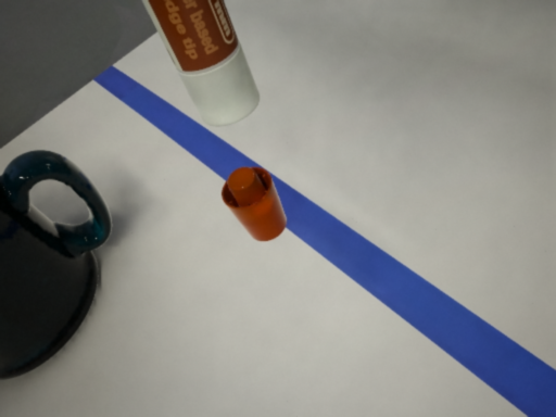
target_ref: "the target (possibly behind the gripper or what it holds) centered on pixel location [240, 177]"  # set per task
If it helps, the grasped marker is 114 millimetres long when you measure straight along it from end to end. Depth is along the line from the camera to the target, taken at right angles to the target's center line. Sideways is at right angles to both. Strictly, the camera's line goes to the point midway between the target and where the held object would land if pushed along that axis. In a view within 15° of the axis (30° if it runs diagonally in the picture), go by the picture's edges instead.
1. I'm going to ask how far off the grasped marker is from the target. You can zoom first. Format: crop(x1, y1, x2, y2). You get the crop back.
crop(140, 0, 430, 290)
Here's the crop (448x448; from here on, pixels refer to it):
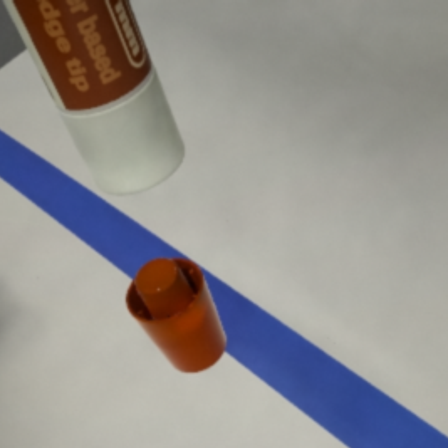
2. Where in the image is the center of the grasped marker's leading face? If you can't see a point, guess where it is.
(139, 164)
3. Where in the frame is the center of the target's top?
(155, 273)
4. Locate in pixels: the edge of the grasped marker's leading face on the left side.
(95, 185)
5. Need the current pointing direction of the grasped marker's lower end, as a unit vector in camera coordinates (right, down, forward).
[0.28, 0.65, 0.71]
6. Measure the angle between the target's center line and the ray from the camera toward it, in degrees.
46
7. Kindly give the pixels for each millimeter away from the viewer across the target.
3.3
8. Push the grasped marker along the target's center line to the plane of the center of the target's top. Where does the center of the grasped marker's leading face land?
(191, 269)
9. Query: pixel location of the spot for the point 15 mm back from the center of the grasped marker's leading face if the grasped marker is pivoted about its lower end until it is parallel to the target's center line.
(105, 96)
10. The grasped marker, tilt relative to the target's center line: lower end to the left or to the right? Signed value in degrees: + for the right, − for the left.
-2
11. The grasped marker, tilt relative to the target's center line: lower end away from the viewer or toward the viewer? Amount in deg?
4° toward
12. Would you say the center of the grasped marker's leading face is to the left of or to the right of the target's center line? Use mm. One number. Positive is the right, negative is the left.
7
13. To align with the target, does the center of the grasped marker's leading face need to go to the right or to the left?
left
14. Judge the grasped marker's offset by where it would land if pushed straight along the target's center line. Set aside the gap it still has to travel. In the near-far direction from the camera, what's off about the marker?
It's too near the camera.
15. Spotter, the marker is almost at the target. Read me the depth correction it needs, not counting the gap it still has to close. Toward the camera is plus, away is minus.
-4 mm
